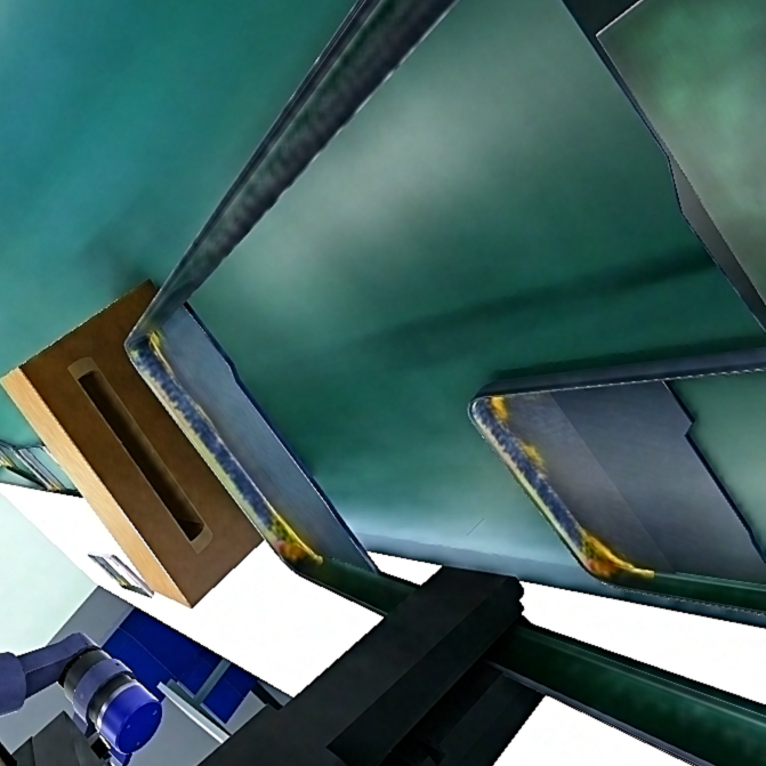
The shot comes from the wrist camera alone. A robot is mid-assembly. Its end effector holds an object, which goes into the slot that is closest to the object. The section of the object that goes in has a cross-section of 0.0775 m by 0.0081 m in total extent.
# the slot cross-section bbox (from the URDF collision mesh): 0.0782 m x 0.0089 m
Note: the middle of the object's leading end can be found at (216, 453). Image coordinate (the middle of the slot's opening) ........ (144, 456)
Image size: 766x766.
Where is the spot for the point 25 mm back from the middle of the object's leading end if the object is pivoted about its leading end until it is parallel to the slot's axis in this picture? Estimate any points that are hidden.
(264, 452)
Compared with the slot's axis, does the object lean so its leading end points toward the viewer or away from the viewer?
away
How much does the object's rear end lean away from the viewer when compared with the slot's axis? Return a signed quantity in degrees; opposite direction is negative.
-13
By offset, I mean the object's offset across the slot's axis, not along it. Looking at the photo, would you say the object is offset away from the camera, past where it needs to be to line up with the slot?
No
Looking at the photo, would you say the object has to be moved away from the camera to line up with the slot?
Yes
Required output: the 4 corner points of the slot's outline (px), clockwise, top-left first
(77, 379), (95, 366), (206, 527), (190, 542)
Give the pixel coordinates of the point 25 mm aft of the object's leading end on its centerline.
(242, 453)
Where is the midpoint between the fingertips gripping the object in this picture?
(502, 611)
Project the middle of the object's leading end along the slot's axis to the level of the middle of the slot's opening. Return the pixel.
(120, 454)
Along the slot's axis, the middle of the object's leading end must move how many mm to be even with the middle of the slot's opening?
78.9 mm
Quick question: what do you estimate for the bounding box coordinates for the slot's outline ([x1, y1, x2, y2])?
[77, 366, 206, 542]
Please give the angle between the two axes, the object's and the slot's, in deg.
13
